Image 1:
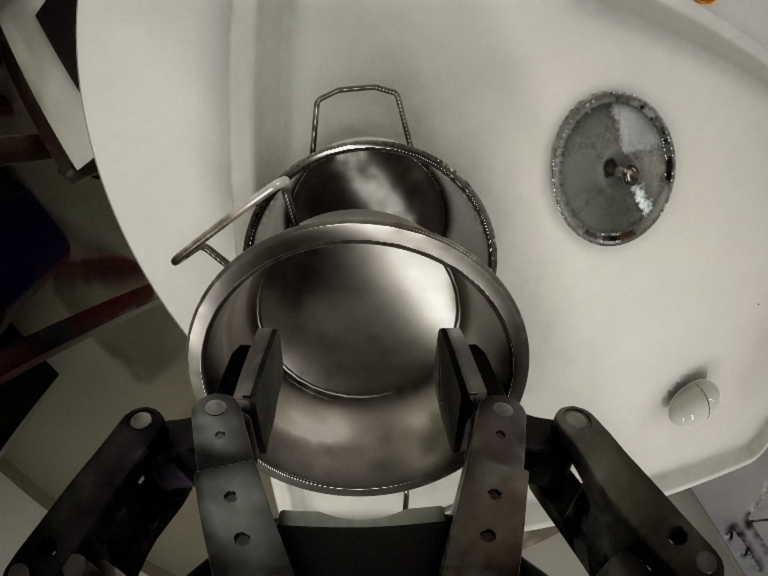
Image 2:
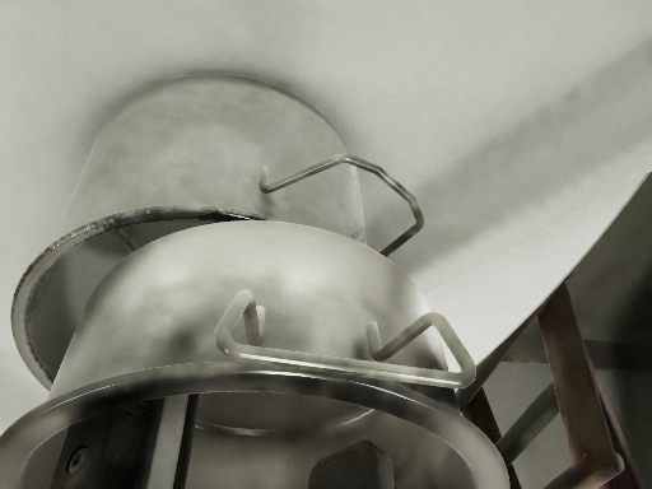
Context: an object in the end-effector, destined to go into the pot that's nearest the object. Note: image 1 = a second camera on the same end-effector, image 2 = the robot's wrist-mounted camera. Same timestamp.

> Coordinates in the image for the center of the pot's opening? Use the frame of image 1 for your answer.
(370, 274)
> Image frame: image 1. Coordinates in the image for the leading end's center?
(358, 317)
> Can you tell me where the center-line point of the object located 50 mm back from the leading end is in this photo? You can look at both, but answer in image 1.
(357, 408)
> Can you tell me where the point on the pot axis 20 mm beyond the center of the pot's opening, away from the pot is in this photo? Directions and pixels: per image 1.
(372, 300)
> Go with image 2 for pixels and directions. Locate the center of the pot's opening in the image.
(206, 353)
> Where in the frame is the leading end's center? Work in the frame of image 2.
(263, 341)
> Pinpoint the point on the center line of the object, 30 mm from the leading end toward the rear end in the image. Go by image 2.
(256, 452)
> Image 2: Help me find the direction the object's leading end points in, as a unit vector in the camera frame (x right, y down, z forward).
[-0.03, -0.68, 0.73]
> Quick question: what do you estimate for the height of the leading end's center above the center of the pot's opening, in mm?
2.8 mm
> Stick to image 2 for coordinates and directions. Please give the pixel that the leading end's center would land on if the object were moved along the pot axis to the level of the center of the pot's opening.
(263, 332)
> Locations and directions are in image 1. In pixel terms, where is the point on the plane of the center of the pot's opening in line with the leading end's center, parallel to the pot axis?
(358, 314)
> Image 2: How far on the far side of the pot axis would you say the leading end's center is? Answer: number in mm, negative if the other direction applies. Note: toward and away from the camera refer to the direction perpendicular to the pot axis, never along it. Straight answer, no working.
-10.1
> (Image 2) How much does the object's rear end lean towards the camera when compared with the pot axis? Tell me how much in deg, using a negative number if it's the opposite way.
-1
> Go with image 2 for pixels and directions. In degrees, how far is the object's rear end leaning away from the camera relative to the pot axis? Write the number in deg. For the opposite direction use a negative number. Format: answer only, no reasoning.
1
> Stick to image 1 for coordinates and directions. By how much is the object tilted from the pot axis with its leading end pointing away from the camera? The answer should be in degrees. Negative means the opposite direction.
1
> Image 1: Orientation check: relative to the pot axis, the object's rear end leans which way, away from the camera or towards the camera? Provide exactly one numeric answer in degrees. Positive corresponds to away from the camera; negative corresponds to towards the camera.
-1
